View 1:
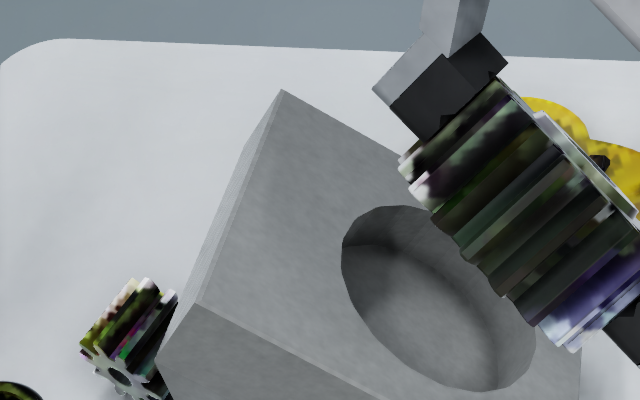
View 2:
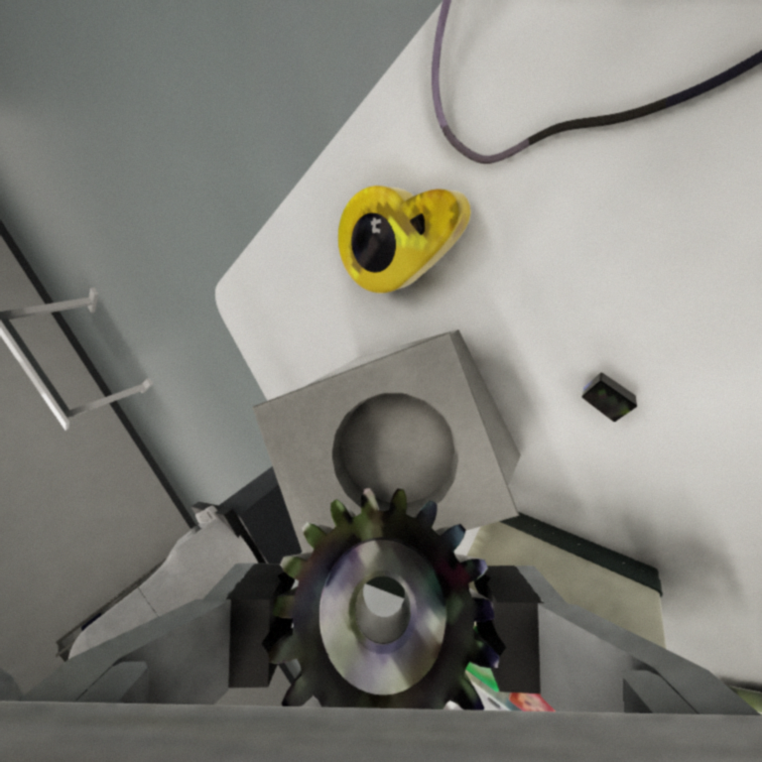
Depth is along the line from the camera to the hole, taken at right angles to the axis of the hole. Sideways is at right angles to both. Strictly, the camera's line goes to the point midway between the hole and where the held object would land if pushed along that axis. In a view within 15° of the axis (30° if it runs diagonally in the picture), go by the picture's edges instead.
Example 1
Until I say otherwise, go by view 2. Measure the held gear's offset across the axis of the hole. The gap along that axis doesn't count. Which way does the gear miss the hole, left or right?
right
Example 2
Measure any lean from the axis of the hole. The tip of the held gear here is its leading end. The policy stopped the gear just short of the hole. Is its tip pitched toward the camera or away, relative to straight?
Its tip is pitched away from the camera.
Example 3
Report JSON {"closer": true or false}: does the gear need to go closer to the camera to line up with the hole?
{"closer": true}
